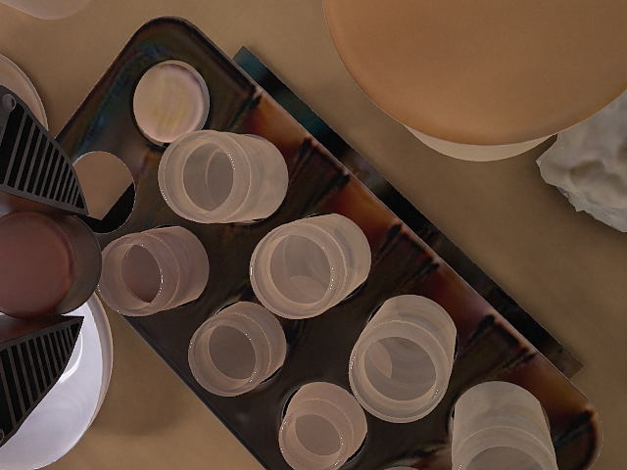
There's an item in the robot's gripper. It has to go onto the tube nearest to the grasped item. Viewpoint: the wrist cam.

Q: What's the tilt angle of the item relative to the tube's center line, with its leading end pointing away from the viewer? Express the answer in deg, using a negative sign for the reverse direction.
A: +8
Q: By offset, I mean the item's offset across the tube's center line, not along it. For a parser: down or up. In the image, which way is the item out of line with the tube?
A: up
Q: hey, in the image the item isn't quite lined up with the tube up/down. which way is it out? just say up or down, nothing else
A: up
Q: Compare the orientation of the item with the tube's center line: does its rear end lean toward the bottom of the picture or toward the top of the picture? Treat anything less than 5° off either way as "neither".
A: neither
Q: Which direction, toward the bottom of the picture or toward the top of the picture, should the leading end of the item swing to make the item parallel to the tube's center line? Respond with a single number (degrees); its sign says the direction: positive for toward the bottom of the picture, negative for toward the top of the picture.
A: -4
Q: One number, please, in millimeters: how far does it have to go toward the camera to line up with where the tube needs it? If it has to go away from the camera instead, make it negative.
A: +11.0 mm
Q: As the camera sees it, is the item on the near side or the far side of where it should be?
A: the far side
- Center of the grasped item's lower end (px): (53, 263)
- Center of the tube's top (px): (129, 277)
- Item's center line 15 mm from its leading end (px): (23, 264)
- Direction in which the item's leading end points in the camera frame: [0.12, 0.02, 0.99]
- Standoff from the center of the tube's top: 20.2 mm
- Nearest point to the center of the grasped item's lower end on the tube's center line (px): (91, 286)
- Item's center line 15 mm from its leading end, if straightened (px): (16, 269)
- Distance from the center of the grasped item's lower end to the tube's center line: 14.2 mm
